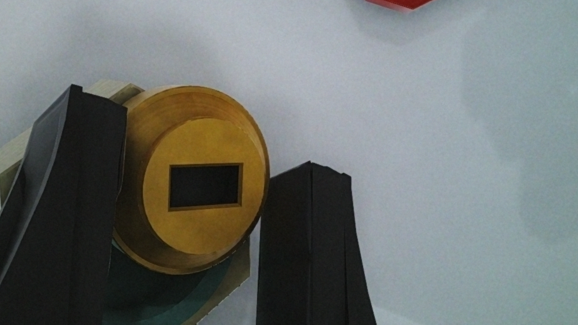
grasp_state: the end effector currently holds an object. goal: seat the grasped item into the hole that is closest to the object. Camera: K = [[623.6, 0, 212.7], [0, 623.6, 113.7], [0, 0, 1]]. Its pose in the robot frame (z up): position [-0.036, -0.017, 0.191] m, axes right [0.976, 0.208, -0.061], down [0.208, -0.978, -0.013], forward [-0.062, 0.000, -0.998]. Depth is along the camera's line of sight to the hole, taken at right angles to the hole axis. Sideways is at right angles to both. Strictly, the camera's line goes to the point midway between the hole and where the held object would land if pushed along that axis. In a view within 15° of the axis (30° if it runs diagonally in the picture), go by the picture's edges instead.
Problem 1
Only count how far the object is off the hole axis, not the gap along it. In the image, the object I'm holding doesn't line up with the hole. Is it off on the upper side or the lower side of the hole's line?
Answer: upper
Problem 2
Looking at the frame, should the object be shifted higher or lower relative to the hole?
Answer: Lower
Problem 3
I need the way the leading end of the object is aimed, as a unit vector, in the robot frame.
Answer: [-0.53, -0.04, -0.85]
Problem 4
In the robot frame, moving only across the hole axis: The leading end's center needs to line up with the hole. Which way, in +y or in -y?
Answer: -y
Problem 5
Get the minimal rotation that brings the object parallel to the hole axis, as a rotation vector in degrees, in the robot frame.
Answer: [2, -1, -1]
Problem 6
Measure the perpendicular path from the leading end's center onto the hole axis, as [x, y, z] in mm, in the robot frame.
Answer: [-4.3, -14.8, 2.6]
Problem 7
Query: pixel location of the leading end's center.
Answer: (174, 174)
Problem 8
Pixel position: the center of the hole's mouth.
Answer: (139, 231)
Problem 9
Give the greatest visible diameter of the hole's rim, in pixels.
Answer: 191 px
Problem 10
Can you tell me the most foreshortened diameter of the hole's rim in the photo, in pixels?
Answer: 168 px
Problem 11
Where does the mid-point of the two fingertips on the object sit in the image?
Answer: (202, 150)
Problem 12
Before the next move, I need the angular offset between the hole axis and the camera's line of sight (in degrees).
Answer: 25.8°
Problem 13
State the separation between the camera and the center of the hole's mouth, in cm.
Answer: 15.2 cm
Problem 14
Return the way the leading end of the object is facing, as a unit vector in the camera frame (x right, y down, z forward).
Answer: [-0.47, -0.06, 0.88]
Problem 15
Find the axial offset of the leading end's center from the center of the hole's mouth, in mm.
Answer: 1.9 mm
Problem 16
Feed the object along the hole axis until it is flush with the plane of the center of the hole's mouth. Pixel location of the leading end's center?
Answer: (170, 173)
